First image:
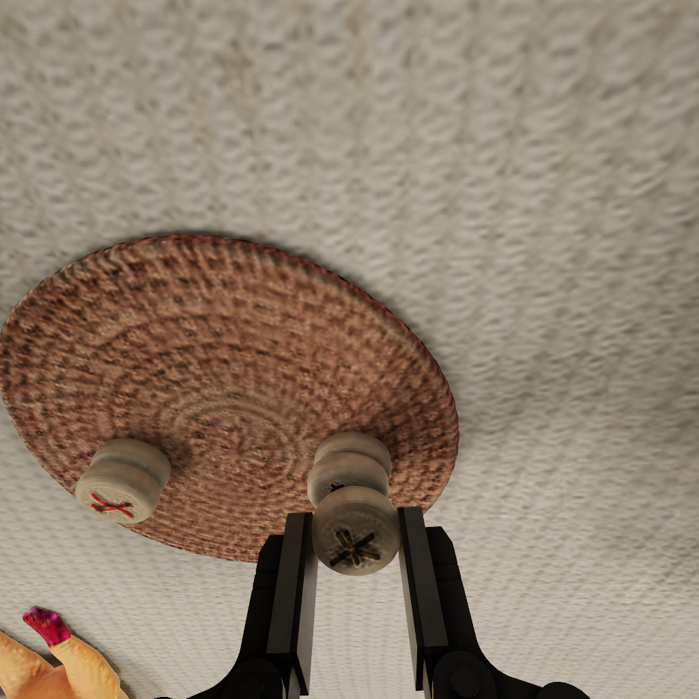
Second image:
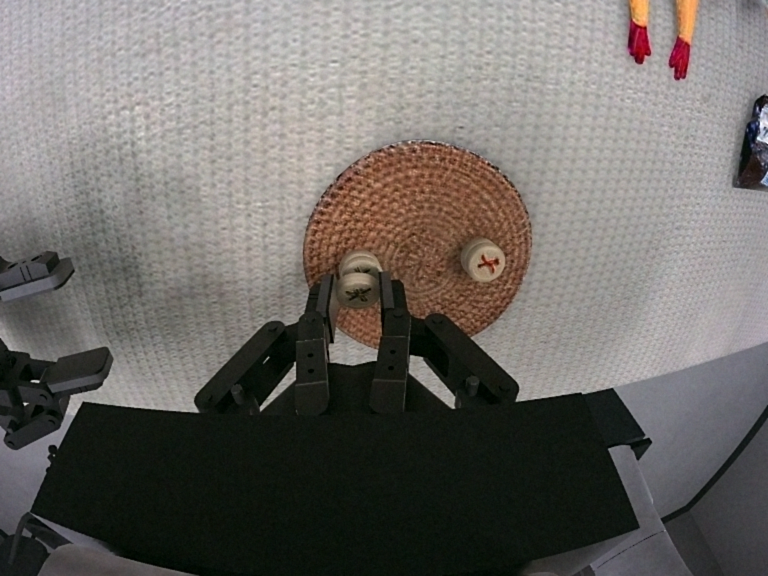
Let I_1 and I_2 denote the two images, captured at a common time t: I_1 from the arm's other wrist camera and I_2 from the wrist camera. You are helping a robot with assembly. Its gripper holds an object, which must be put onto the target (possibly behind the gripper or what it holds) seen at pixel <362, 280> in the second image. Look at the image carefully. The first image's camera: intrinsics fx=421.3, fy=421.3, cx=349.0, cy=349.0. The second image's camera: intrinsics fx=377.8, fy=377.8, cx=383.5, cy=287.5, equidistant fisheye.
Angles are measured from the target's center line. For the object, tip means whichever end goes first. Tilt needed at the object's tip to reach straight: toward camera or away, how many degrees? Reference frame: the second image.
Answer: Away, 21°
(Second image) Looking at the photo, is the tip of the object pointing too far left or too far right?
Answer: It's pointing too far right.
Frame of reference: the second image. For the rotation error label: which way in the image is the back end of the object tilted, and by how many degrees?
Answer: Left, 3°
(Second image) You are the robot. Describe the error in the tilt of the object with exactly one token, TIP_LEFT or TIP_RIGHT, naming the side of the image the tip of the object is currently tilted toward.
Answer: TIP_RIGHT
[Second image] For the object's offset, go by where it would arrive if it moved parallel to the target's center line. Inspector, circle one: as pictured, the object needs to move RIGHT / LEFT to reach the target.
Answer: Right
